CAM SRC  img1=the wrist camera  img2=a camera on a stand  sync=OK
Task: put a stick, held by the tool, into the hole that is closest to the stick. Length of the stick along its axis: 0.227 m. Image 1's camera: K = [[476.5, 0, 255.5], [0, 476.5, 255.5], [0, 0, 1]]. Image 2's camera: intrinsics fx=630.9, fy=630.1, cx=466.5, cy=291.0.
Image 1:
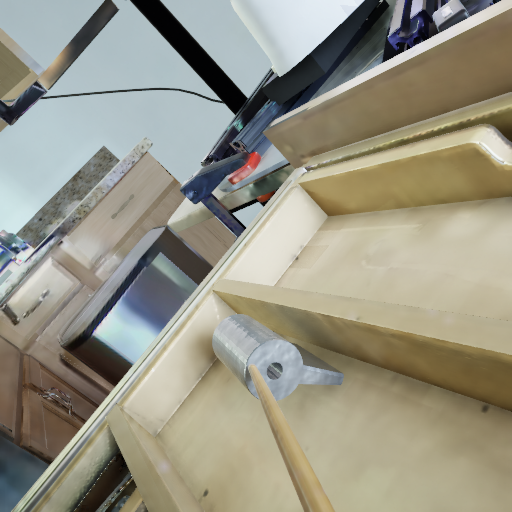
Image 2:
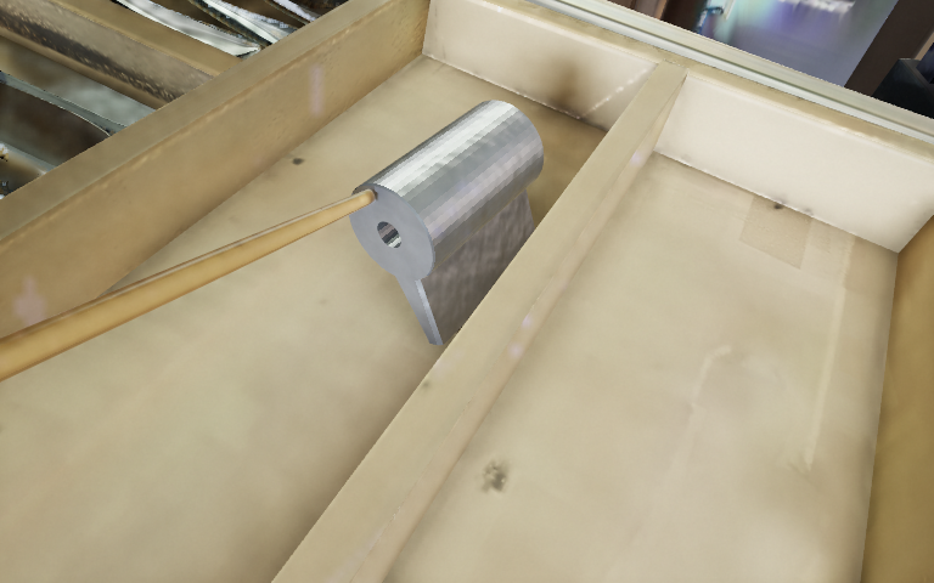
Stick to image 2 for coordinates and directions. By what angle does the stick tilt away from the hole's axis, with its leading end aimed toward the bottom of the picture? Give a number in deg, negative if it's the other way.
+10

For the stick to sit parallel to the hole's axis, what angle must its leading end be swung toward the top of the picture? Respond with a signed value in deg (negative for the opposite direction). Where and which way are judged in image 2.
+10

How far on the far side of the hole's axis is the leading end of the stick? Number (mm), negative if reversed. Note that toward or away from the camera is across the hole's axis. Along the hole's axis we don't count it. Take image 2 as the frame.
-5.0

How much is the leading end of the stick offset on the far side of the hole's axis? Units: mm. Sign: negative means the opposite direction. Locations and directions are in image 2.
-5.0

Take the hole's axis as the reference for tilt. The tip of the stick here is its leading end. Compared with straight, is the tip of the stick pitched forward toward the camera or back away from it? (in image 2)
The tip is pitched forward toward the camera.
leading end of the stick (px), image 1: [252, 367]
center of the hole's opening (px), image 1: [274, 371]
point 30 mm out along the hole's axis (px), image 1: [308, 399]
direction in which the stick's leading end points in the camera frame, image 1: [-0.20, -0.19, 0.96]
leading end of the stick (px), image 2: [370, 196]
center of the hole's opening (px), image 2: [389, 234]
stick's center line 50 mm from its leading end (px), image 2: [145, 294]
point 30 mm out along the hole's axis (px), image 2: [291, 311]
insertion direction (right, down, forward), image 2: [0.59, -0.57, 0.58]
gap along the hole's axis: 0.9 mm
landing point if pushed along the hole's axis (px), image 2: [373, 194]
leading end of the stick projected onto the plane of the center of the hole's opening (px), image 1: [251, 366]

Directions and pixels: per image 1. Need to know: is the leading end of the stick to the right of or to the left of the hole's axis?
left
